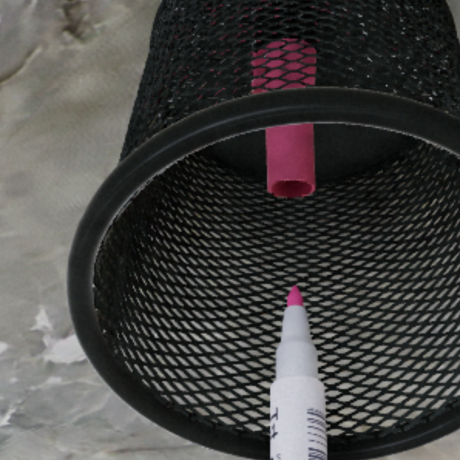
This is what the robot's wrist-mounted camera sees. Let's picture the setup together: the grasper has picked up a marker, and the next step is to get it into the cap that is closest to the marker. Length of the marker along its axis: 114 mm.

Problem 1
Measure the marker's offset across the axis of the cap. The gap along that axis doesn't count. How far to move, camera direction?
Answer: 2 mm away from the camera.
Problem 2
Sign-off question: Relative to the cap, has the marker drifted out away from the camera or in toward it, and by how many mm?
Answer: In toward the camera, 2 mm
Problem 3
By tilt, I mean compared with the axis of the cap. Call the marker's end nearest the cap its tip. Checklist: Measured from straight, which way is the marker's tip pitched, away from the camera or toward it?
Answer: The tip is pitched 17° away from the camera.
